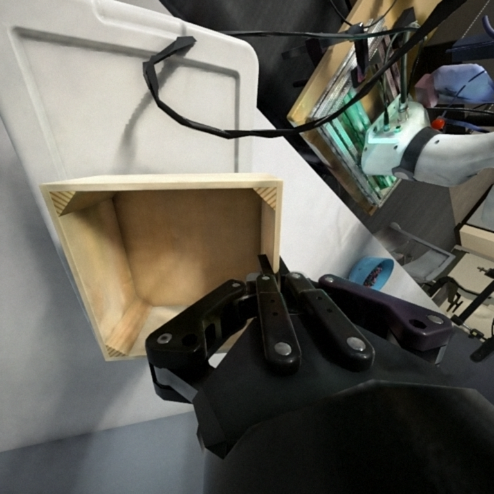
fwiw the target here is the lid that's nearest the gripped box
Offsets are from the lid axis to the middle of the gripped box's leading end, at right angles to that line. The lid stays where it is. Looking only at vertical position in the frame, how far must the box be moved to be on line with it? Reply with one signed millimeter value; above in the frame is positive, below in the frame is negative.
+3.6 mm
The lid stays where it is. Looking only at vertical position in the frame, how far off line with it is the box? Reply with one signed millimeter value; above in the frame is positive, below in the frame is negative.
-3.6 mm
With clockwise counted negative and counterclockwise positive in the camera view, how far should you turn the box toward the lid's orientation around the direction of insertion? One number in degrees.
-2°
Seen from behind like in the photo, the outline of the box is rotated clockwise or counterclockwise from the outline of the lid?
counterclockwise
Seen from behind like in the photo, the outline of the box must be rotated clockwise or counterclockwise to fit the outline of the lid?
clockwise
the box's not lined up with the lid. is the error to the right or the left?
to the right
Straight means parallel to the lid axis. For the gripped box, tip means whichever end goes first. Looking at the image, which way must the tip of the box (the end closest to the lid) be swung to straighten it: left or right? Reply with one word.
left
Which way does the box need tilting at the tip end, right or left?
Left
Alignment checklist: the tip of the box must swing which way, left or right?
left
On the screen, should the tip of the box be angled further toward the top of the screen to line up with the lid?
Yes
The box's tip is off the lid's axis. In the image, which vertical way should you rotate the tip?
Up
